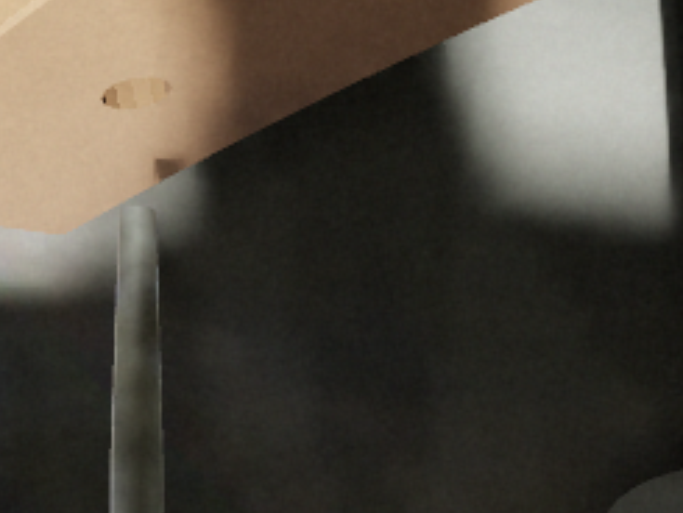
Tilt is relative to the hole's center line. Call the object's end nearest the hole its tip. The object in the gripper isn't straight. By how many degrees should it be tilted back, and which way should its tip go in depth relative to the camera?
4°, tip away from the camera
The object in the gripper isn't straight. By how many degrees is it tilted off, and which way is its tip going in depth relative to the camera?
4°, tip toward the camera
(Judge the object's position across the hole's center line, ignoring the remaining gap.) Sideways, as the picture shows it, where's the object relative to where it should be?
Too far left
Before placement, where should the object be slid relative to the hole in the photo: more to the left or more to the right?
It should be slid more to the right.
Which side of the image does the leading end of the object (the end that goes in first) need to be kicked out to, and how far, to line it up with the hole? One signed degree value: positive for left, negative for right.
10°
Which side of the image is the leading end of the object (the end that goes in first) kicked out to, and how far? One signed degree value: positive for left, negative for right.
-10°
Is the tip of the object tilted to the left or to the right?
The tip is tilted to the right.
